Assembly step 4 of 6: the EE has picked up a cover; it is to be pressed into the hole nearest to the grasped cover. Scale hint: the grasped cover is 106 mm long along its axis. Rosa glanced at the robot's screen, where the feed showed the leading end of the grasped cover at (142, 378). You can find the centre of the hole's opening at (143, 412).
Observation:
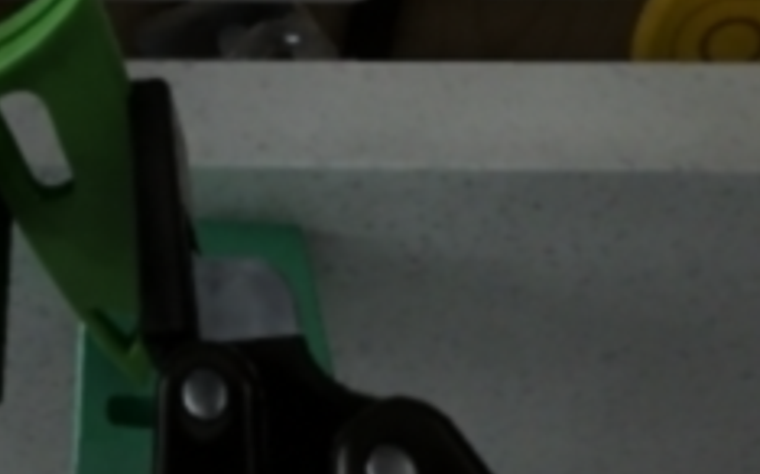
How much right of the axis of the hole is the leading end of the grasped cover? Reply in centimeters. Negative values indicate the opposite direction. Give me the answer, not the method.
-0.12
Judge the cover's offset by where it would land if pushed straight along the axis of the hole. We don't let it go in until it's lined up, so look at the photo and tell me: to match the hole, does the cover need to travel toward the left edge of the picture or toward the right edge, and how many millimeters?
Toward the right edge, 1.2 mm
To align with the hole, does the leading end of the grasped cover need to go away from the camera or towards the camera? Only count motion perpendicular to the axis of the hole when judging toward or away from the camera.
Towards
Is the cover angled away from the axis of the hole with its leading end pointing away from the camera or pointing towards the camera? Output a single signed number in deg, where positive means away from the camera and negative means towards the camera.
6
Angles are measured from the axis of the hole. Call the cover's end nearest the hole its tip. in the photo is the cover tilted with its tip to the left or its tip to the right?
right
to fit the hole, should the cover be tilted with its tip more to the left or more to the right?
left
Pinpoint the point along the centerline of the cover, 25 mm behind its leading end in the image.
(122, 309)
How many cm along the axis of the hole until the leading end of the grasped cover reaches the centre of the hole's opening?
0.76 cm
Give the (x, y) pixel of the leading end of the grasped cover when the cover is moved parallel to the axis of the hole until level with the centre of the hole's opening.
(139, 399)
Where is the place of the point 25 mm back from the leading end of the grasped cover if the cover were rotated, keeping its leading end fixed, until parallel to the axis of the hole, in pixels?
(153, 301)
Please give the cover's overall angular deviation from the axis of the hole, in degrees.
14
